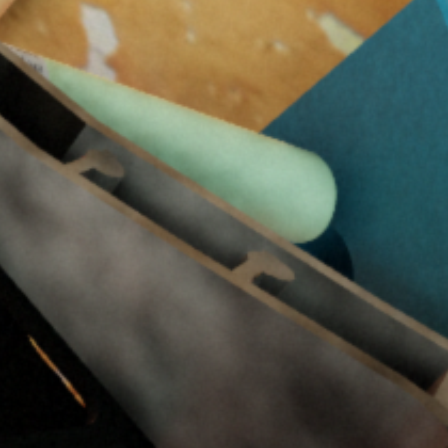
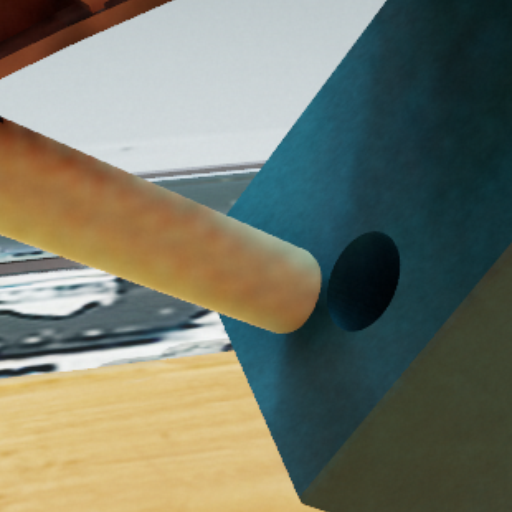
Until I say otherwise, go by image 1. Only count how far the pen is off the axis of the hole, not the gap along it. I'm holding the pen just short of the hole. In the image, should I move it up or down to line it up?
down
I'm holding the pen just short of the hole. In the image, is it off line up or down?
up
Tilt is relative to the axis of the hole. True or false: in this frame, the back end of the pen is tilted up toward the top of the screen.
True
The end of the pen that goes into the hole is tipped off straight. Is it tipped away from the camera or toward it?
away
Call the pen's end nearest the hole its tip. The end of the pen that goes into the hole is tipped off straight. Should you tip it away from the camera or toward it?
toward
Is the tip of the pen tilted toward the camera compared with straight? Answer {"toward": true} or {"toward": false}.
{"toward": false}
